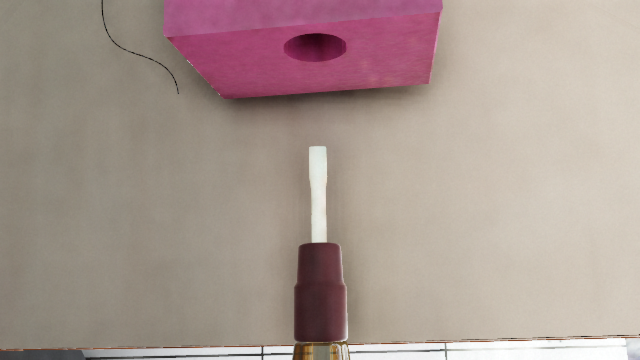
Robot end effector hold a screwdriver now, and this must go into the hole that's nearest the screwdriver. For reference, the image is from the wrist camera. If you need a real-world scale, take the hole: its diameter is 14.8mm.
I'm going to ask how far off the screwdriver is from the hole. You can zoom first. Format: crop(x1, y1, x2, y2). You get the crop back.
crop(100, 10, 420, 330)
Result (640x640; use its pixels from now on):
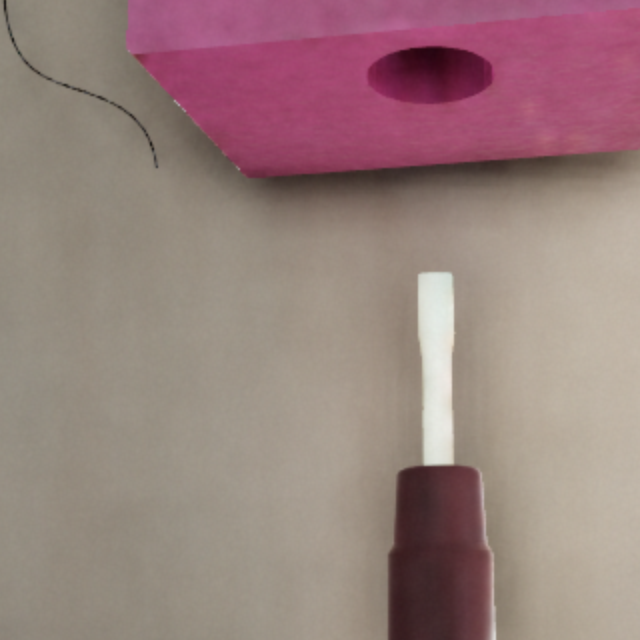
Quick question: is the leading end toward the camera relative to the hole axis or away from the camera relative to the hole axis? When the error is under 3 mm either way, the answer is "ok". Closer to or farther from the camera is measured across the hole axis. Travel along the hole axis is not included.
ok
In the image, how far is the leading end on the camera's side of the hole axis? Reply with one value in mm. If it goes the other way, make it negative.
-2
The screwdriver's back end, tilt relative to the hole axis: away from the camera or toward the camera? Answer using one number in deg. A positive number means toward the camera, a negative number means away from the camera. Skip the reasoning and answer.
2
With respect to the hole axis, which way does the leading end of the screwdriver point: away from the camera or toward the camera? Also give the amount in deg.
away, 2°
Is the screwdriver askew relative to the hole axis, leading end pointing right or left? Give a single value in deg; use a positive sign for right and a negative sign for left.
0
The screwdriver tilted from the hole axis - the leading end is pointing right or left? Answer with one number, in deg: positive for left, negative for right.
0
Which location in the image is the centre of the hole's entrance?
(430, 76)
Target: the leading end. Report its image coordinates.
(435, 273)
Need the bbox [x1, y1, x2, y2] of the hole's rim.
[365, 46, 495, 103]
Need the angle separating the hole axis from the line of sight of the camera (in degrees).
65°
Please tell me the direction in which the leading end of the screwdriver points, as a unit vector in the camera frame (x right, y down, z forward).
[-0.02, -0.97, 0.23]
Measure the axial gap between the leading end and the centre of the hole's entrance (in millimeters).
23 mm
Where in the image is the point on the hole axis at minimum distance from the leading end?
(435, 268)
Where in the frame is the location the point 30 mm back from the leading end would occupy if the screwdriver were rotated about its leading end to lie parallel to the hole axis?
(441, 544)
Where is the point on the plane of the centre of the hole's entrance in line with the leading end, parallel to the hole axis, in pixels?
(430, 85)
